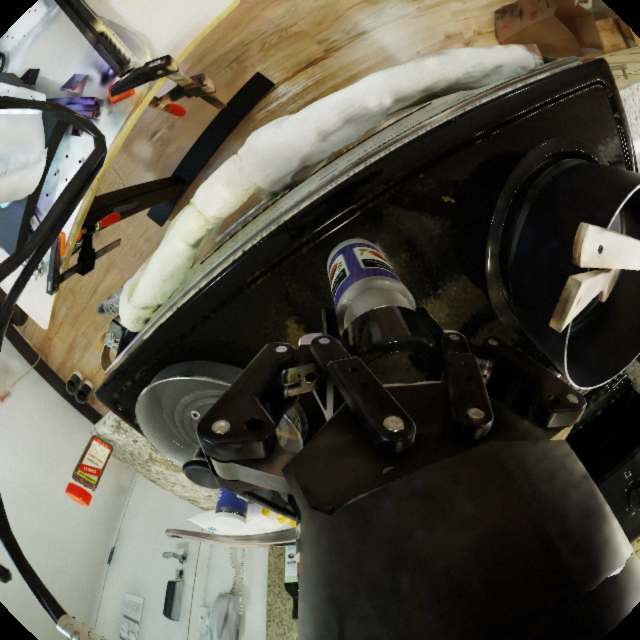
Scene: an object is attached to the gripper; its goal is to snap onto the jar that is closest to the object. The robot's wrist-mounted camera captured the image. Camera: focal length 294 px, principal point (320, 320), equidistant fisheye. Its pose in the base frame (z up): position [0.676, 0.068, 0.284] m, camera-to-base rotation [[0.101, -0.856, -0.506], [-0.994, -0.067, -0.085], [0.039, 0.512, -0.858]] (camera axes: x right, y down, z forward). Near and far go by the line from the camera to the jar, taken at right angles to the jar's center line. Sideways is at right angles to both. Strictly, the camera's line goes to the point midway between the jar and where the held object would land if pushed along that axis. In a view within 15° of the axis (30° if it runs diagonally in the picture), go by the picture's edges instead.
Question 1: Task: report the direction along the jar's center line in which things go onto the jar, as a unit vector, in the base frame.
[0.00, 0.00, -1.00]
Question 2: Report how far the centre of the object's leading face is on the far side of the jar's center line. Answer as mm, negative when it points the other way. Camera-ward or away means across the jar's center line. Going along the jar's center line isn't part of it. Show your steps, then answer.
Leading end at (385, 342), jar at (385, 337)
Gap along the axis ≈ 7.5 mm
Pushed straight on, it lands at (381, 334)
Its miss has a component of 4.4 px closer to the camera
Scale that way ≈ 1.56 px/mm
Offset = 4.4 / 1.56 = 2.8 mm
=> -2.8
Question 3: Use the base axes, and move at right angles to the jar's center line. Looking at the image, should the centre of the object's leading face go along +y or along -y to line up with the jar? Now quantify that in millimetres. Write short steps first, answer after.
Move right ≈ 0.9 mm, along [0.50, -0.87, 0.00]
Move farther from the camera ≈ 2.8 mm, along [-0.87, -0.50, 0.00]
y: 0.9 × -0.87 + 2.8 × -0.5 = -2.2 mm
=> -y, 2.2 mm
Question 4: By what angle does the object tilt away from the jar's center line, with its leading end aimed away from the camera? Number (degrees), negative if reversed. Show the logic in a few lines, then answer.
Leading end at (385, 342)
20 mm back along its center line: (393, 373)
If it were straight, that would be at (394, 369)
The difference has a component of 3.8 px farther from the camera
At about 1.63 px/mm, that's 3.8 / 1.63 = 2.3 mm
Its rear end leans asin(2.3 / 20) = 7° that way, so its leading end points closer to the camera
=> -7
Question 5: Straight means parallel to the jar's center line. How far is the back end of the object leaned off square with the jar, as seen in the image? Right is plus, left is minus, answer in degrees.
-3°
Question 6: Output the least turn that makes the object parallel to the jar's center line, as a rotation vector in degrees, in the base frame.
[0, 8, 0]
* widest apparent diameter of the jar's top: 74 px
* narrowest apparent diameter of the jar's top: 59 px
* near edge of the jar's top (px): (373, 307)
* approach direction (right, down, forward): [-0.04, -0.51, 0.86]
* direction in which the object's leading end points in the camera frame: [-0.03, -0.62, 0.78]
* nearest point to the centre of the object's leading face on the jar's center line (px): (388, 346)
